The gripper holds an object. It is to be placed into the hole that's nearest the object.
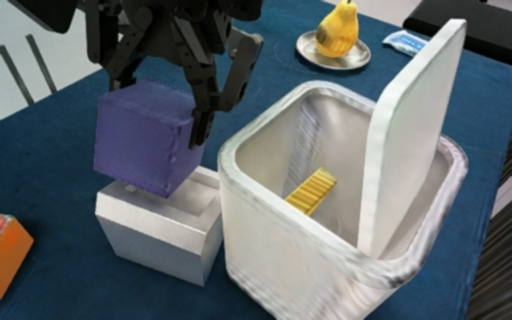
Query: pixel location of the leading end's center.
(151, 167)
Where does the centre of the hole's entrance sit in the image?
(179, 185)
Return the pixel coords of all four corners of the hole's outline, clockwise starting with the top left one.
(123, 188), (163, 159), (224, 181), (199, 217)
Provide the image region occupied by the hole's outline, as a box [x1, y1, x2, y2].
[123, 159, 224, 217]
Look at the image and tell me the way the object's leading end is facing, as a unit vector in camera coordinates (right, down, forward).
[-0.28, 0.84, 0.46]
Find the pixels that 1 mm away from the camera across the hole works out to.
0.5
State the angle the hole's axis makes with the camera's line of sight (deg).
59.0 degrees
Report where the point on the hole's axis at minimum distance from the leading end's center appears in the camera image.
(181, 175)
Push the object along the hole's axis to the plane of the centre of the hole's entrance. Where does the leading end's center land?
(149, 177)
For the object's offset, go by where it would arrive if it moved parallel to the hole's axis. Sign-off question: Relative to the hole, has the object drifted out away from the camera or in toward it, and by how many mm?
Out away from the camera, 4.2 mm
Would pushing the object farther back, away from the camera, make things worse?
Yes
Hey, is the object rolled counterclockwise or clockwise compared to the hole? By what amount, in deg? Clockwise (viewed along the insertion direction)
clockwise, 0.7 degrees
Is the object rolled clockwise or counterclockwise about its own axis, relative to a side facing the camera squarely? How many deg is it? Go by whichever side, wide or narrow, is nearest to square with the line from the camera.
clockwise, 25.2 degrees
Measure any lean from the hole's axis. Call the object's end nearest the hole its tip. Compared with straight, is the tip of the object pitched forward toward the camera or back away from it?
The tip is pitched back away from the camera.
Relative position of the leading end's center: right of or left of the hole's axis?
left
